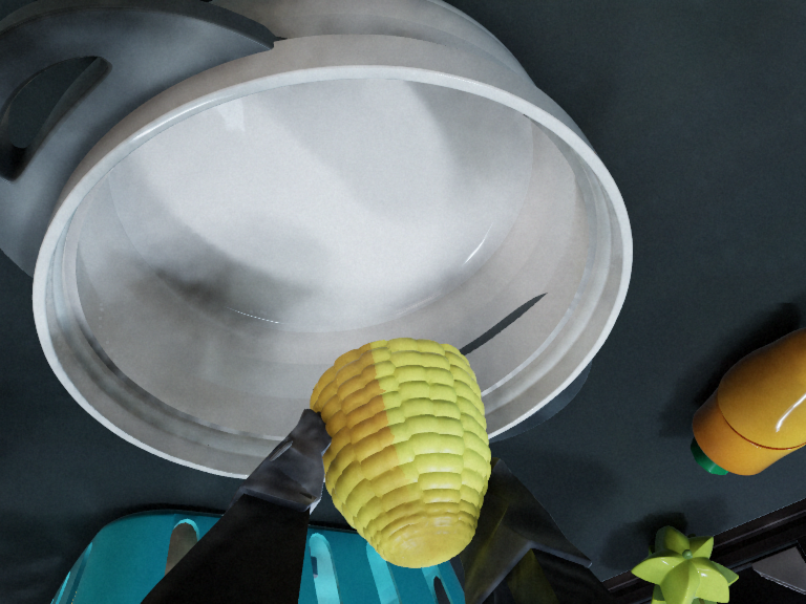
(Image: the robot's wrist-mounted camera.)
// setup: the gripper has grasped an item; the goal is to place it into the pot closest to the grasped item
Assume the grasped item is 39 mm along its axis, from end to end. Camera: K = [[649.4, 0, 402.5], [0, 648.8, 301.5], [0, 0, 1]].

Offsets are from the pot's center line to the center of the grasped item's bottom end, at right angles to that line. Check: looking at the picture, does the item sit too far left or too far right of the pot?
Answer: Too far right
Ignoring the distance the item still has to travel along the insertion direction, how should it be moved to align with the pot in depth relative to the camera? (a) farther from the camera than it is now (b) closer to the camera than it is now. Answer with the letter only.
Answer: b
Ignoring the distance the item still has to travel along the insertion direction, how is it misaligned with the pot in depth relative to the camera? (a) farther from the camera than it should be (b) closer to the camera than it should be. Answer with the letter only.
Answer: a
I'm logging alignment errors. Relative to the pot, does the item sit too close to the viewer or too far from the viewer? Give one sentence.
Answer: It sits too far from the viewer.
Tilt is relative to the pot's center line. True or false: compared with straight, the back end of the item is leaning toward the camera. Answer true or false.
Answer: true
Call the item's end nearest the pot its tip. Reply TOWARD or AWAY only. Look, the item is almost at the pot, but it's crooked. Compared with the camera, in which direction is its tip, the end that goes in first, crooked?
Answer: AWAY
